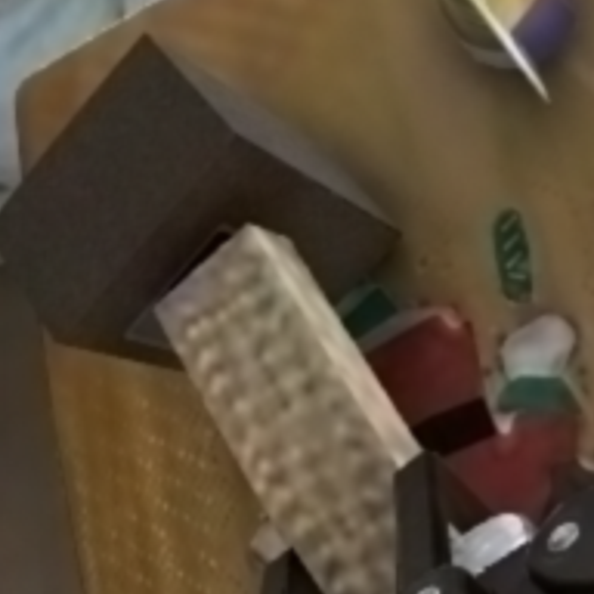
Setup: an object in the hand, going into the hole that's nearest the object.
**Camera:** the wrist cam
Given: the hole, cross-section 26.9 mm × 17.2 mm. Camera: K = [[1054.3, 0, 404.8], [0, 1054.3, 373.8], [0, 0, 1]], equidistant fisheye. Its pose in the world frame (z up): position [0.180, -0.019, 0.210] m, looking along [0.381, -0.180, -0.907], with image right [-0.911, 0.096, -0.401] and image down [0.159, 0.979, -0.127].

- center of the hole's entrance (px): (199, 291)
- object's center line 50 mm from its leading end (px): (361, 507)
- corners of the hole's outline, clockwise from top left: (219, 229), (267, 250), (181, 347), (128, 333)
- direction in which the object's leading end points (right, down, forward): [-0.52, -0.81, 0.27]
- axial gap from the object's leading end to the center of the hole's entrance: 7.1 mm
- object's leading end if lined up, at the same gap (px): (218, 316)
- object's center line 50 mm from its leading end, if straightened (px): (387, 479)
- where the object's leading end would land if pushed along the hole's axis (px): (199, 246)
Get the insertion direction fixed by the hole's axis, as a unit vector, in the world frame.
[0.58, -0.81, 0.00]
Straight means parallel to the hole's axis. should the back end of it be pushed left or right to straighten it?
right
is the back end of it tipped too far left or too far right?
left
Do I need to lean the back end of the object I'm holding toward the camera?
Yes.
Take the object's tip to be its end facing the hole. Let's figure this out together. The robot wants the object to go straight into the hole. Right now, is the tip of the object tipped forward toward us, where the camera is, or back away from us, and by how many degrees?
Forward toward us, 6 degrees.
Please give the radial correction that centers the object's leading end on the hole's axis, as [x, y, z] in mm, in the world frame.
[7.2, 5.2, -9.8]
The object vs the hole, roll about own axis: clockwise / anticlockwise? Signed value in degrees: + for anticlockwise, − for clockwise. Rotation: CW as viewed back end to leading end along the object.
2
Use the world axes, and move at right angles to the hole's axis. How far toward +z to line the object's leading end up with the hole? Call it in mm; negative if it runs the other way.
-9.8
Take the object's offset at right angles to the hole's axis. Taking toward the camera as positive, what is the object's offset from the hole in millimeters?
12.1 mm
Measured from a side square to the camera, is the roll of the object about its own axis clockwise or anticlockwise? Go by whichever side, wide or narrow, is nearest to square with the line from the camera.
anticlockwise
